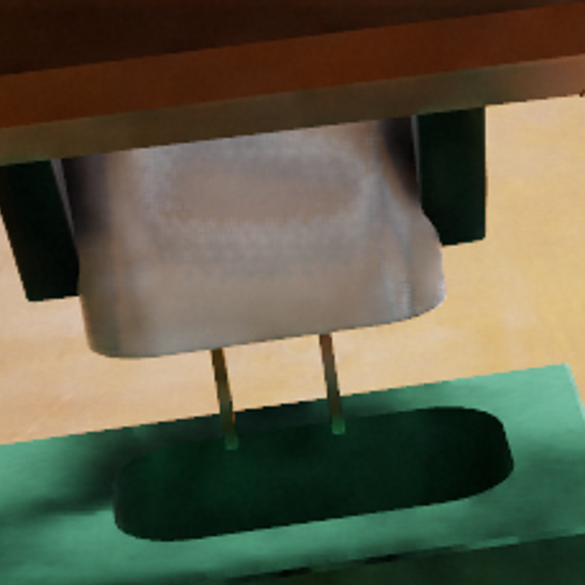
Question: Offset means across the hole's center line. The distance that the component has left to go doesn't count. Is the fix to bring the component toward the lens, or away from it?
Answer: Toward the lens, 9.9 mm.

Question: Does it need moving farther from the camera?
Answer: No.

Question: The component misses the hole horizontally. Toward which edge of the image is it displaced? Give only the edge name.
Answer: left

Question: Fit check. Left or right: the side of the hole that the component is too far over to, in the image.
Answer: Left
